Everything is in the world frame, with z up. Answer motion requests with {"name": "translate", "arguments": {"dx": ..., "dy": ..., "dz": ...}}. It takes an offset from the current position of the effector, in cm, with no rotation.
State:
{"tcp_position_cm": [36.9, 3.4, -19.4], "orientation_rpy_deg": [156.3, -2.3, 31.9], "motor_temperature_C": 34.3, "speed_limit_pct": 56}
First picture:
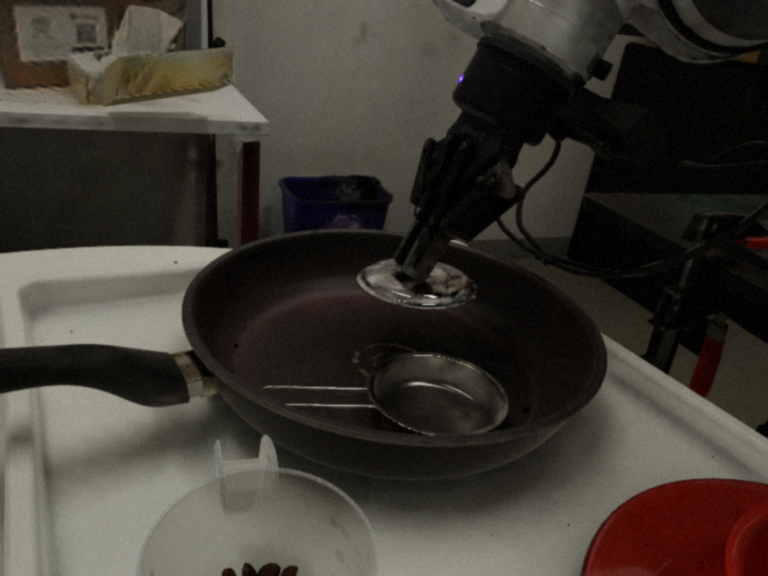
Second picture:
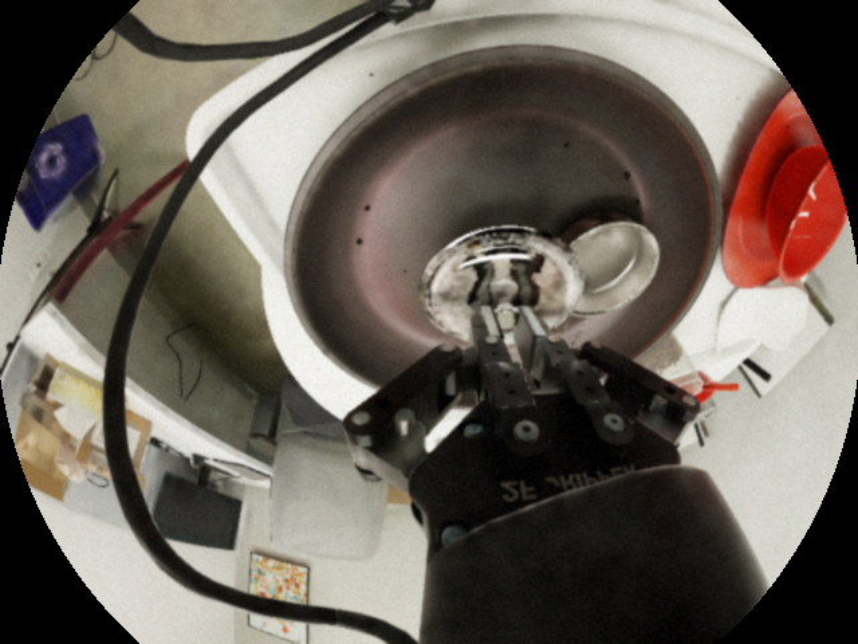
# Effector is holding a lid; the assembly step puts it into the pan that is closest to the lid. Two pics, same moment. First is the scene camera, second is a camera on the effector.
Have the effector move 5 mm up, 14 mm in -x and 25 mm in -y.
{"name": "translate", "arguments": {"dx": -1.4, "dy": -2.5, "dz": 0.5}}
